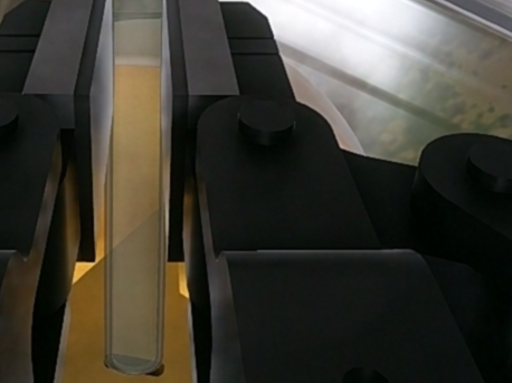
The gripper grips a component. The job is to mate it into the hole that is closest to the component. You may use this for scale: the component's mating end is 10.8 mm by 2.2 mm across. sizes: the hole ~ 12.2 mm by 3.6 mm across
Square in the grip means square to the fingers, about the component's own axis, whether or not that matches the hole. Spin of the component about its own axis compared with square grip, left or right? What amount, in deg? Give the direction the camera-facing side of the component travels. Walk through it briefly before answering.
Across its leading end, its midline runs from (112, 374) to (154, 373)
Square in the fingers, that would run from (113, 373) to (154, 374)
So it's rolled about 2° right
Answer: Right, 2°

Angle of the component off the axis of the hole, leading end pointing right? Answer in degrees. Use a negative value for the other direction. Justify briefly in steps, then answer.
Leading end at (133, 373)
50 mm back along its center line: (136, 148)
If it were straight, that would be at (138, 162)
The difference has a component of 2.6 px left
At about 6.5 px/mm, that's 2.6 / 6.5 = 0.4 mm
Its back end leans asin(0.4 / 50) = 0° that way
Answer: 0

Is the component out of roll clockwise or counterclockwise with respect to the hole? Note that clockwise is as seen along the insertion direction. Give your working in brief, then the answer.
Across its leading end, its midline runs from (112, 374) to (154, 373)
Matched to the hole, that would run from (113, 370) to (154, 377)
So it's rolled about 12° counterclockwise
Answer: Counterclockwise

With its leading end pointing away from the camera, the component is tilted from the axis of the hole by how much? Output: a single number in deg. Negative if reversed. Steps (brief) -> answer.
Leading end at (133, 373)
50 mm back along its center line: (136, 148)
If it were straight, that would be at (138, 162)
The difference has a component of 14.6 px away from the camera
At about 4.02 px/mm, that's 14.6 / 4.02 = 3.6 mm
Its back end leans asin(3.6 / 50) = 4° that way, so its leading end points toward the camera
Answer: -4

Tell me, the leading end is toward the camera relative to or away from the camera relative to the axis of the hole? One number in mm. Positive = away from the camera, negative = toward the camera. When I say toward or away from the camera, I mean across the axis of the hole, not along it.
-6.9
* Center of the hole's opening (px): (133, 364)
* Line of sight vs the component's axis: 40°
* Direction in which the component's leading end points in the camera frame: [-0.02, 0.89, 0.45]
